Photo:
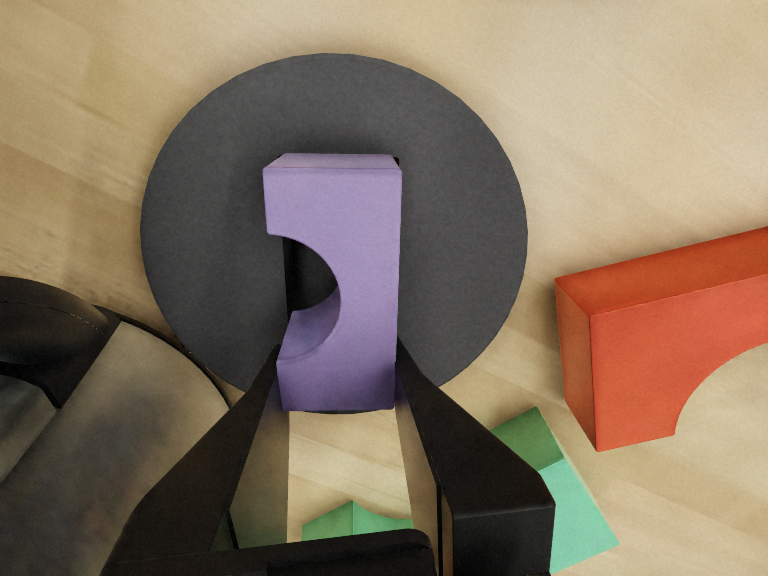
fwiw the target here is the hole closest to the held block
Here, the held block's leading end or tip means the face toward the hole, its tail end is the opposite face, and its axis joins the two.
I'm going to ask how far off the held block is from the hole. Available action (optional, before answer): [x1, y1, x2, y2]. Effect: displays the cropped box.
[110, 0, 540, 430]
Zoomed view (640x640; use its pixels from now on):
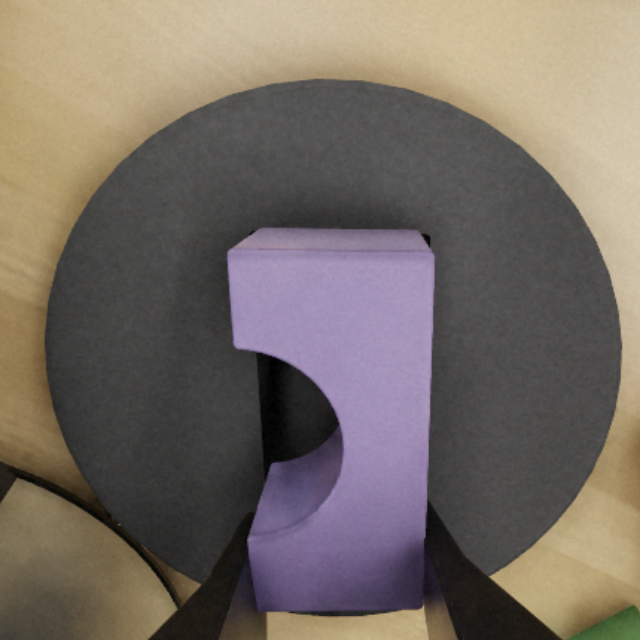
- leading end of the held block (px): [342, 389]
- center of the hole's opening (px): [342, 395]
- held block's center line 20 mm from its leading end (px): [338, 418]
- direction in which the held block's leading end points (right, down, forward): [-0.05, -0.36, 0.93]
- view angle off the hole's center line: 23°
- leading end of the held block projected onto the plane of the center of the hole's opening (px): [342, 382]
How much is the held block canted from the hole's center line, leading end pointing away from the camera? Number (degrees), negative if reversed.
+4
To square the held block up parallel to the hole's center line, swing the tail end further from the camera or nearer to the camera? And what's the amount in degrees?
further, 4°
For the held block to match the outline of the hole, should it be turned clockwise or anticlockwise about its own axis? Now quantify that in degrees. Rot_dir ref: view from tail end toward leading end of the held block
0°
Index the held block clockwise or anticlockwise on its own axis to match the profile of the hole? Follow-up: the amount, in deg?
0°
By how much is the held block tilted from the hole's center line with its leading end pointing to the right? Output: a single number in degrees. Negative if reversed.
+1
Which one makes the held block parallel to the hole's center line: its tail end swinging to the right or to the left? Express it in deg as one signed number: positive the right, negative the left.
+1
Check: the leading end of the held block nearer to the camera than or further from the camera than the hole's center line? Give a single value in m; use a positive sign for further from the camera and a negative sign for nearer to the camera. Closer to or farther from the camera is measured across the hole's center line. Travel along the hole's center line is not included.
-0.0036
